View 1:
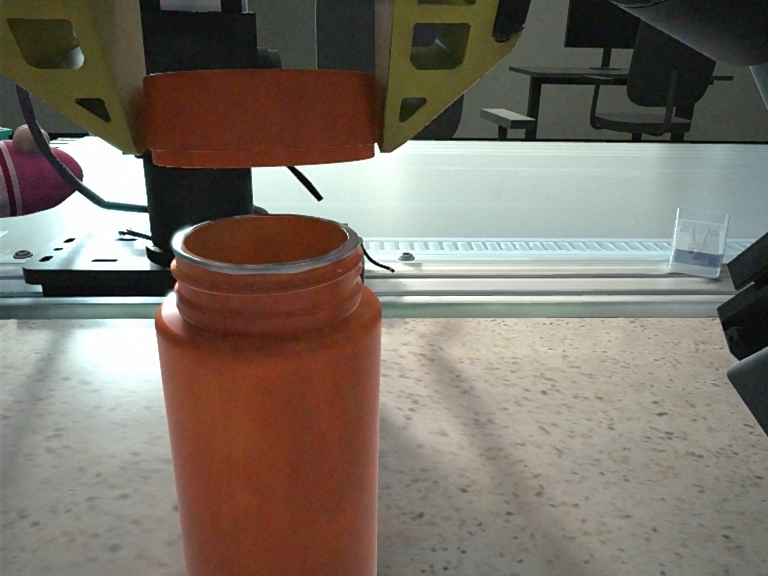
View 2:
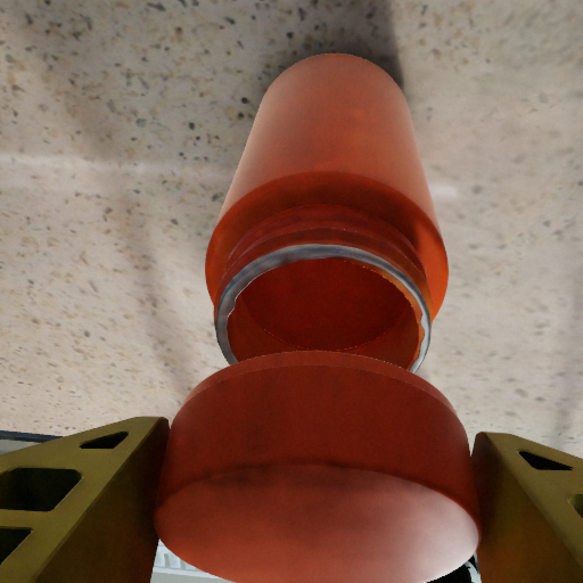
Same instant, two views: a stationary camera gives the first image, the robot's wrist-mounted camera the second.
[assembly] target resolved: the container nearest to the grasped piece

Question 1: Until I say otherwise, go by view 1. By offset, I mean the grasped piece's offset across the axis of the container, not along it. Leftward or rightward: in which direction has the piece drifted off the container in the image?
Rightward

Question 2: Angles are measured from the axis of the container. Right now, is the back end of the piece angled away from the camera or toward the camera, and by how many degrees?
Away from the camera, 7 degrees

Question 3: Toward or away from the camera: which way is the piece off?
Away from the camera

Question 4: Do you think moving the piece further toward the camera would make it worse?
No
